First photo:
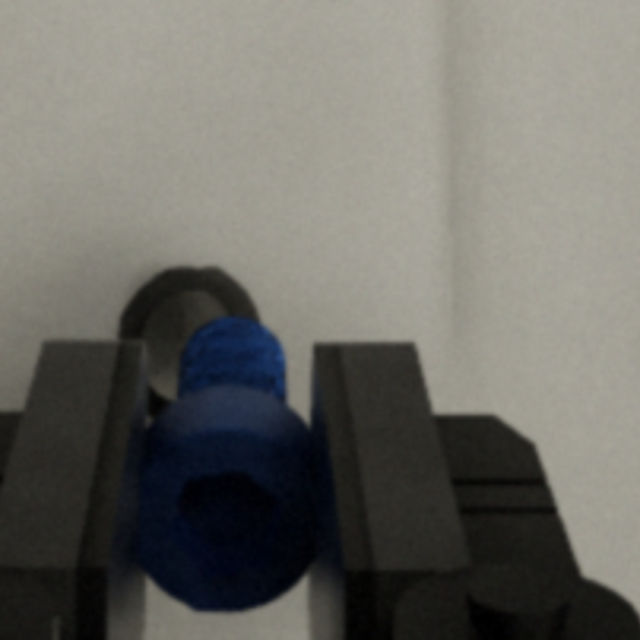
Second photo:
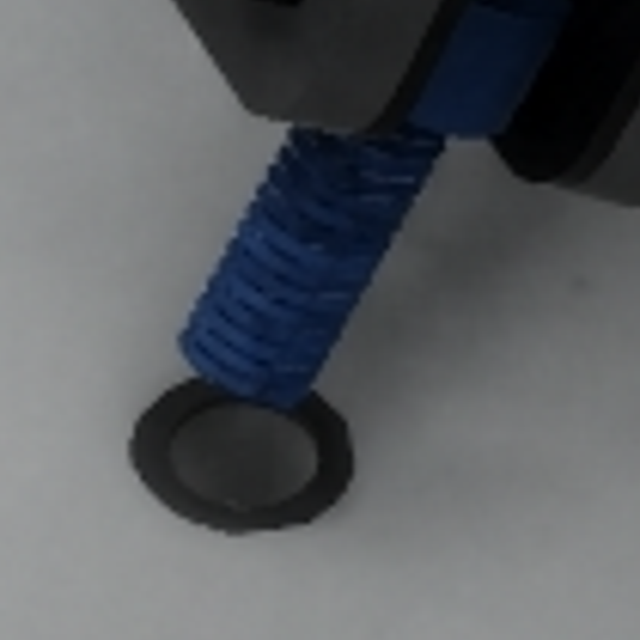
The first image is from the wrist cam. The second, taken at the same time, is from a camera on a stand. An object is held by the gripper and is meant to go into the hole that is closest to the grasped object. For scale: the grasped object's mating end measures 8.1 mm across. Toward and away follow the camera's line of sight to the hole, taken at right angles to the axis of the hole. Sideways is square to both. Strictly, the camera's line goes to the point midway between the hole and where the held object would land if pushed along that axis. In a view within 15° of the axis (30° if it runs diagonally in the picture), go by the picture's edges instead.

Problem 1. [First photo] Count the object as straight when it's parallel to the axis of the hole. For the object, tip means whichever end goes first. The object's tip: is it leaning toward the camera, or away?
away
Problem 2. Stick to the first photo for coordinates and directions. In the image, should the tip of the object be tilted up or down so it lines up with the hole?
down
